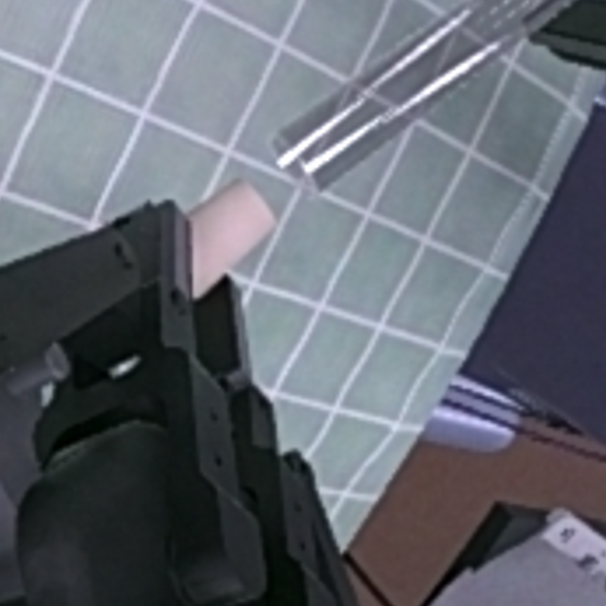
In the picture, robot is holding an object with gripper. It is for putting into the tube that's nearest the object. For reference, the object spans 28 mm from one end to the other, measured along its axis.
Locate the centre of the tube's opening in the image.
(290, 167)

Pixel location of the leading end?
(258, 200)

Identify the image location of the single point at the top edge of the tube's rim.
(270, 140)

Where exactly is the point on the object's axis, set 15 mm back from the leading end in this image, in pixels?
(211, 238)

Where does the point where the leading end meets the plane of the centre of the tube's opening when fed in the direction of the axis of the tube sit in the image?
(295, 173)

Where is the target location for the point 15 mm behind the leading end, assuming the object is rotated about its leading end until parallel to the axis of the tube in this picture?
(210, 235)

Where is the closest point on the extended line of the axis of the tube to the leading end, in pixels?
(254, 194)

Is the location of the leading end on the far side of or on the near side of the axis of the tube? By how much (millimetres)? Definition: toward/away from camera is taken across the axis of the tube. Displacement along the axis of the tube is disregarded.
Can't tell exactly from this view: probably between 4.0 mm to the near side and 11.0 mm to the far side. I'd look again from closer, or from another side.
